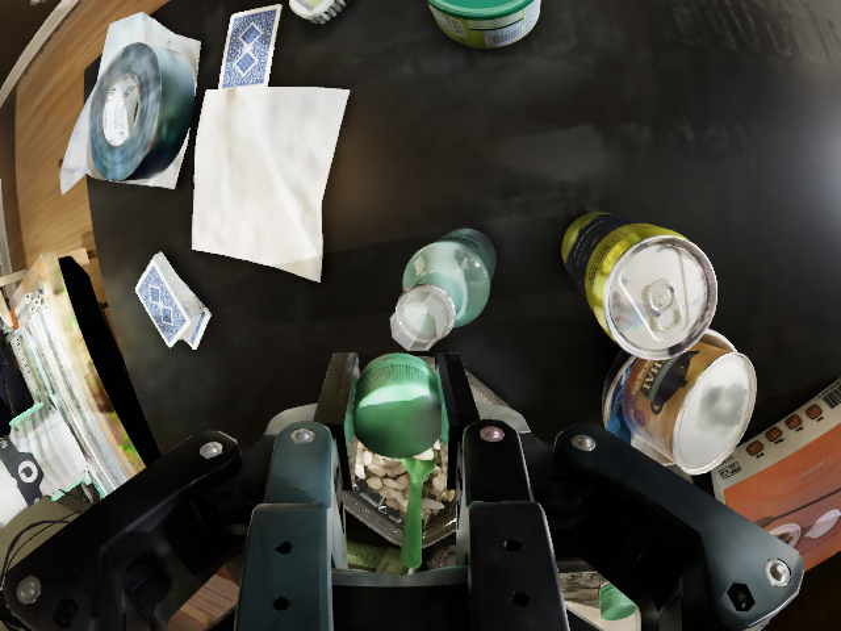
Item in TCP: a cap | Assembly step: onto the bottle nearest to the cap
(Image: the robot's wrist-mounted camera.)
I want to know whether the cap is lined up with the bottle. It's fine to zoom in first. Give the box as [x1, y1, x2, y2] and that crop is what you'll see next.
[270, 300, 480, 510]
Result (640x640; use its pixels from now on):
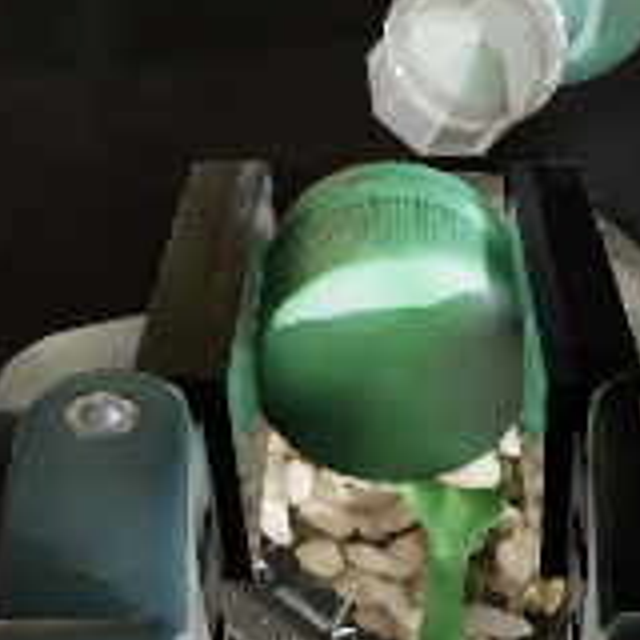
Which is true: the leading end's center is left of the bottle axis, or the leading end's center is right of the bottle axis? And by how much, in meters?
Right, 0.0038 m
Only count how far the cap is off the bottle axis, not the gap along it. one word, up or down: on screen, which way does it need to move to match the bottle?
up
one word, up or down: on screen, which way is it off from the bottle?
down
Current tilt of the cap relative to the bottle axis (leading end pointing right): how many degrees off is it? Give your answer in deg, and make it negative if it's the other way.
-16
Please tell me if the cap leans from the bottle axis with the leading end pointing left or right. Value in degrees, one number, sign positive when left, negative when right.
16
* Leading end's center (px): [391, 271]
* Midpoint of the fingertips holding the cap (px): [390, 241]
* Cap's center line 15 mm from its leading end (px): [391, 357]
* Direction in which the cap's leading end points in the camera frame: [-0.05, -0.34, 0.94]
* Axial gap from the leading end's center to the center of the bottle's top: 0.0359 m
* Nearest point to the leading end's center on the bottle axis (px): [353, 207]
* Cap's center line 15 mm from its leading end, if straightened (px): [344, 350]
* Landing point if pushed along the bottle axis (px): [472, 137]
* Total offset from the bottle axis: 0.0077 m
